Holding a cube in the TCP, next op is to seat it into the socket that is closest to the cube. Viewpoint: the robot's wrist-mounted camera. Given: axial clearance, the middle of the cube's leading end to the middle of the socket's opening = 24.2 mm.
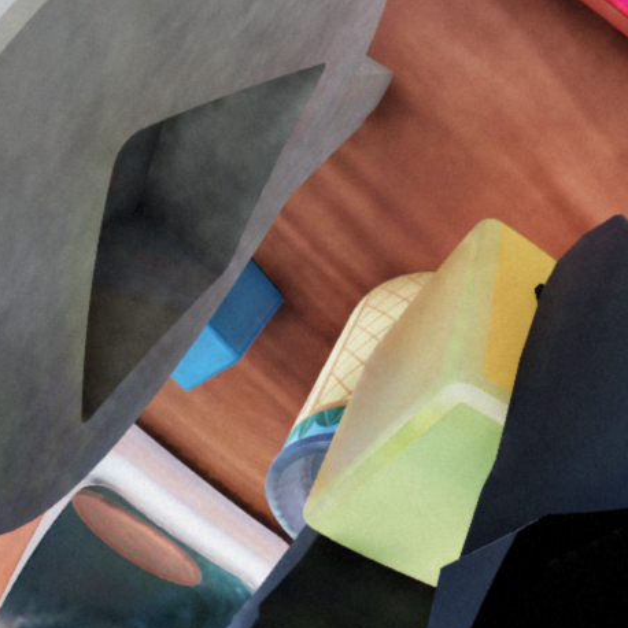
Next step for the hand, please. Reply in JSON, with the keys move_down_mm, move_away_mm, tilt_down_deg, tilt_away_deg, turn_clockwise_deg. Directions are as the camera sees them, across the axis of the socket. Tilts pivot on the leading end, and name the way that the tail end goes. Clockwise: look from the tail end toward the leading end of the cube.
{"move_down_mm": 0.0, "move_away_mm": -2.1, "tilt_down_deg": 0, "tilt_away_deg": -1, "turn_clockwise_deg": 0}
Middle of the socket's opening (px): (196, 232)
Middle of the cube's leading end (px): (392, 361)
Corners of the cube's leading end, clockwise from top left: (487, 205), (452, 376), (292, 523), (365, 354)
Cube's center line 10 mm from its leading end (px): (468, 408)
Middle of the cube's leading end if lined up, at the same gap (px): (395, 363)
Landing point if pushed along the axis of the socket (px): (200, 236)
